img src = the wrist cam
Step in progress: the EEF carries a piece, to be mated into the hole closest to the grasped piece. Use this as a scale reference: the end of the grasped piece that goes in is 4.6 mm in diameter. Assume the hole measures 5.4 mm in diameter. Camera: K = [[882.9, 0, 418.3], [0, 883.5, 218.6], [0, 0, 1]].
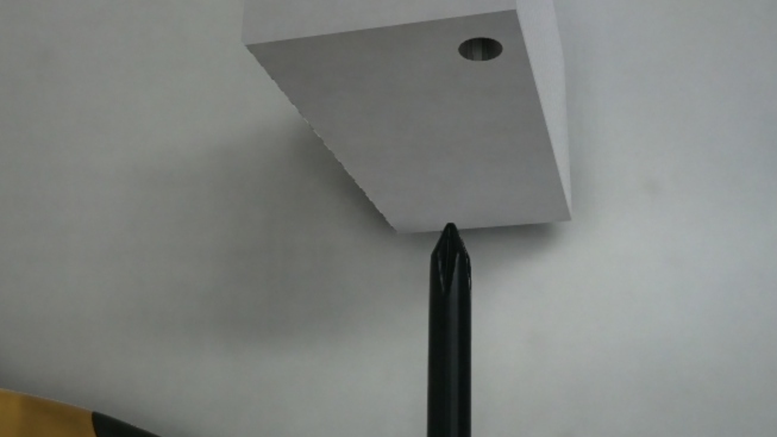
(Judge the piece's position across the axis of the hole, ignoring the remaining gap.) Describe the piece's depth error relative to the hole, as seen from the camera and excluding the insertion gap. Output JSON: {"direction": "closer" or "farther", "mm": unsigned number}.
{"direction": "closer", "mm": 2}

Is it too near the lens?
Yes

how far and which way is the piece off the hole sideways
4 mm left

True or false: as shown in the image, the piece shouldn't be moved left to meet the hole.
True

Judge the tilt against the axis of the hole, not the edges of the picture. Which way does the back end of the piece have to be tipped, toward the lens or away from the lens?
Toward the lens

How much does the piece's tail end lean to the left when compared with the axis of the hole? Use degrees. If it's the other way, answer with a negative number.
0.8

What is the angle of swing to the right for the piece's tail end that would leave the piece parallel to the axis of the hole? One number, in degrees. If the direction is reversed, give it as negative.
0.8

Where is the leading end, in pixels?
(450, 223)

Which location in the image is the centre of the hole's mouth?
(480, 49)

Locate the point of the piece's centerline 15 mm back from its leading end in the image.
(449, 361)

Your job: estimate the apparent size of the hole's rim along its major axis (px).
45 px

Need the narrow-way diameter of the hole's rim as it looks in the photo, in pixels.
23 px

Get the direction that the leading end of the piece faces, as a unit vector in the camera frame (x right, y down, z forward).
[0.02, -0.96, 0.30]

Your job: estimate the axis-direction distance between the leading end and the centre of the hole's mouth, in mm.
23 mm

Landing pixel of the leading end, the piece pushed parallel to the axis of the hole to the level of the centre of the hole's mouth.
(450, 40)
